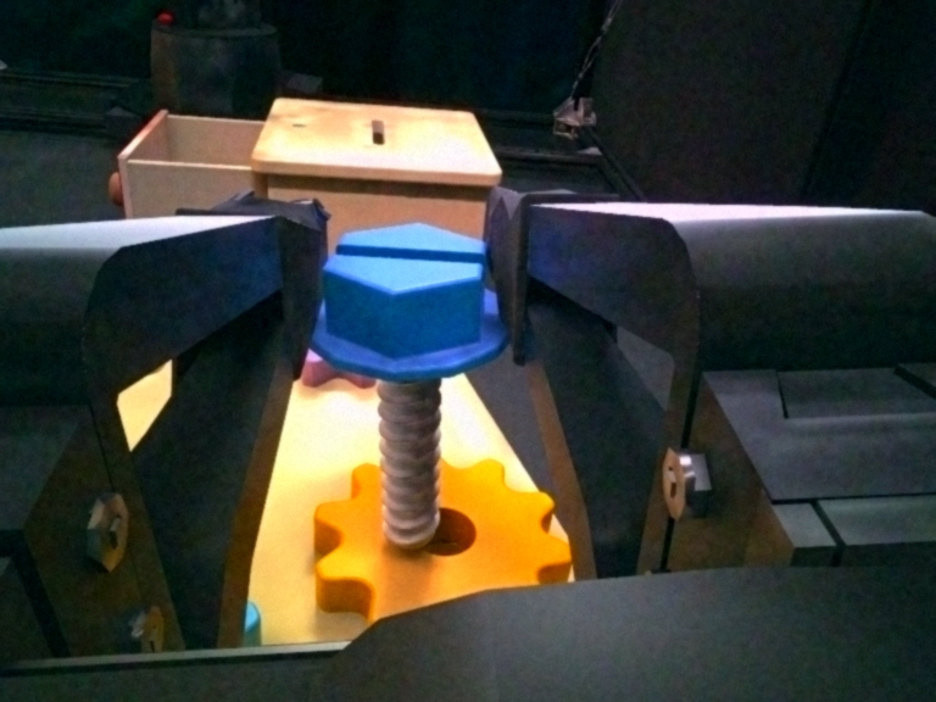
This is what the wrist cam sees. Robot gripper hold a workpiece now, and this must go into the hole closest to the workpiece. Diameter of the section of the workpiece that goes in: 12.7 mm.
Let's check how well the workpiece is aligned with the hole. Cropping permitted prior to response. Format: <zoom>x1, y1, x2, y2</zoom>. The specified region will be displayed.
<zoom>250, 360, 550, 660</zoom>
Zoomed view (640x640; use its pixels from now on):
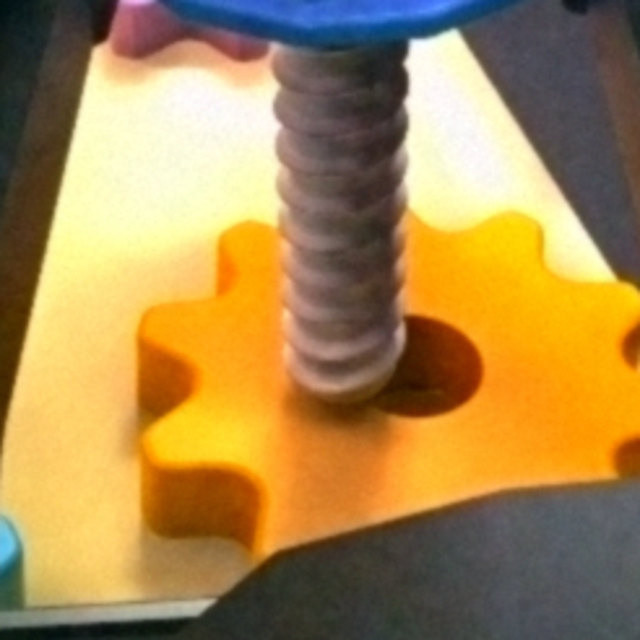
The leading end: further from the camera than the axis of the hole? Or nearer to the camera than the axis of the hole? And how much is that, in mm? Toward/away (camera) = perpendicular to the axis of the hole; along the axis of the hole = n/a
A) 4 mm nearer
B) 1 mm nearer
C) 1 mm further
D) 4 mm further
A
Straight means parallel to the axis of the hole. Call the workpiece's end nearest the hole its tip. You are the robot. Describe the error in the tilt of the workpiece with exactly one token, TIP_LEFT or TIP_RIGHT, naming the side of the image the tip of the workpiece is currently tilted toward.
TIP_RIGHT
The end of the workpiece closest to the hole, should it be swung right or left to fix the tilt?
It should be swung left.
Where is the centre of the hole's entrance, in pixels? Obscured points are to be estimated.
[412, 363]
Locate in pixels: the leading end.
[343, 360]
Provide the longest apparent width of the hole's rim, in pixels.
140 px
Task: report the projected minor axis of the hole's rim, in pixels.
100 px
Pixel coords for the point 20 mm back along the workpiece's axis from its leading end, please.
[341, 191]
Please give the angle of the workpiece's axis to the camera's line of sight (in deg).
46°
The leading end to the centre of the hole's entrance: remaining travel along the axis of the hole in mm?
3 mm
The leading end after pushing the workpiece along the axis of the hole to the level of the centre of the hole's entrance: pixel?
[341, 385]
